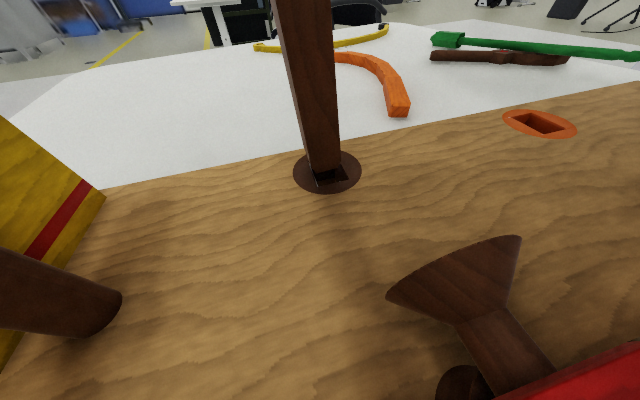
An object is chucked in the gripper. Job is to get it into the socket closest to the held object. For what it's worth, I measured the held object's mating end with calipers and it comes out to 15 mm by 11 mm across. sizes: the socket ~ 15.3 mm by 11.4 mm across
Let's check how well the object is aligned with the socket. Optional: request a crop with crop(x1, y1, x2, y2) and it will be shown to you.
crop(150, 0, 460, 310)
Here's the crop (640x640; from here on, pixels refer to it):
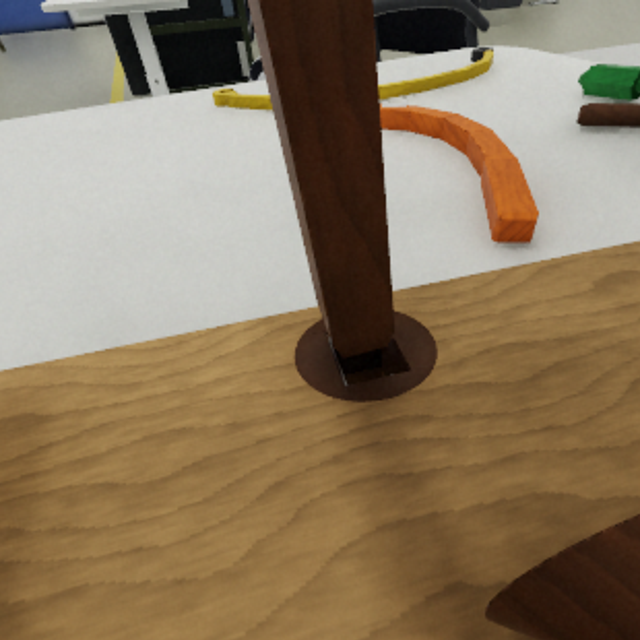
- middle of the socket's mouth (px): (365, 349)
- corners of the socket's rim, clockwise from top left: (326, 331), (381, 320), (407, 369), (345, 383)
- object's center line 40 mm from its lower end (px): (314, 61)
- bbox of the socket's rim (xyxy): [326, 320, 407, 383]
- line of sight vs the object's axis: 52°
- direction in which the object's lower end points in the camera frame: [0.13, 0.65, 0.75]
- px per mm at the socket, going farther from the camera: 3.3
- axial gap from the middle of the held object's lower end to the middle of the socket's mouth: 4 mm
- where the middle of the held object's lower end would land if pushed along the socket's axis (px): (357, 349)
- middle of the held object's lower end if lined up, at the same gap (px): (364, 333)
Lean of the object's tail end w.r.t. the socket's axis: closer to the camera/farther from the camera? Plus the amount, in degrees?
0°
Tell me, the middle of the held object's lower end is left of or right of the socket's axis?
left
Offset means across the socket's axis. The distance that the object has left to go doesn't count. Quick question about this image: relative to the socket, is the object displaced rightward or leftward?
It's displaced leftward.
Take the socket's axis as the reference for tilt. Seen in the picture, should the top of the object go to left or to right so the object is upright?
right
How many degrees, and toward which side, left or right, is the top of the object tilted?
4 degrees, left
